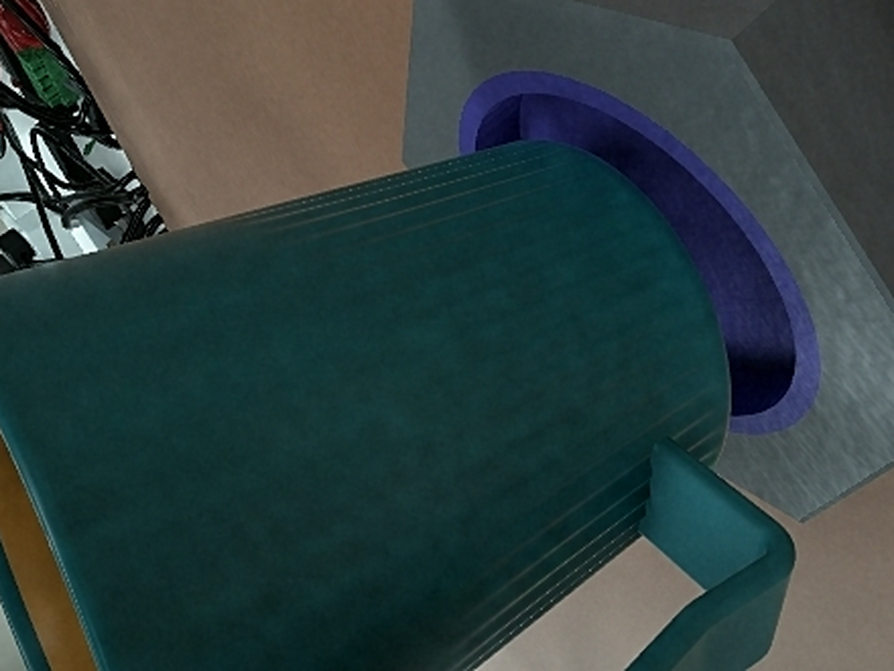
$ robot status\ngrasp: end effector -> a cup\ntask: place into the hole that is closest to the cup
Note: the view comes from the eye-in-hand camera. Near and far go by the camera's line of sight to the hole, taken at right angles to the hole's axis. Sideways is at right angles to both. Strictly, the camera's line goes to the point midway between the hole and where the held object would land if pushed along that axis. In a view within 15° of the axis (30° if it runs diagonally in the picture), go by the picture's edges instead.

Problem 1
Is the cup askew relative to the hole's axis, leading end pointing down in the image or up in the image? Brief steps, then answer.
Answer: Leading end at (584, 322)
50 mm back along its center line: (346, 439)
If it were straight, that would be at (380, 524)
The difference has a component of 82.9 px up in the image
At about 6.47 px/mm, that's 82.9 / 6.47 = 12.8 mm
Its back end leans asin(12.8 / 50) = 15° that way, so its leading end points down in the image
=> Down
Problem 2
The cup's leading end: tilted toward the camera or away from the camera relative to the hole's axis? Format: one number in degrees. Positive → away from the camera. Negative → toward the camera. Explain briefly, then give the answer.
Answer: If it were straight, the cup would be seen about 66° from end-on
It's seen about 54° from end-on
Its back end leans 66 - 54 = 12° toward the camera, so its leading end points away from the camera
=> 12
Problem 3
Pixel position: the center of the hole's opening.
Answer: (619, 262)
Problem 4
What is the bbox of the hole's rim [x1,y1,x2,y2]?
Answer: [476, 93, 794, 415]
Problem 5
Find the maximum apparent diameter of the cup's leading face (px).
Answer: 388 px
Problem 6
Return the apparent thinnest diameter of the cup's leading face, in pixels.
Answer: 227 px
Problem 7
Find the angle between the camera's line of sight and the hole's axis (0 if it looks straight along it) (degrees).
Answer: 62 deg
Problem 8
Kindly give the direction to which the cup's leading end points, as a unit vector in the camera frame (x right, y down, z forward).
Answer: [0.77, -0.28, 0.56]
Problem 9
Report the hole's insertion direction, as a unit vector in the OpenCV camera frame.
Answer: [0.68, -0.58, 0.44]
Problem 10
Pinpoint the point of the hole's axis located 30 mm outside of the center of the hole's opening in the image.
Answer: (510, 369)
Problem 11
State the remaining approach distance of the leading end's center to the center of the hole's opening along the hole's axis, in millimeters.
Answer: 13.9 mm
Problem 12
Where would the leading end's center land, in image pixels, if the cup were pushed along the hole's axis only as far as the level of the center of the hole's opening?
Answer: (633, 273)
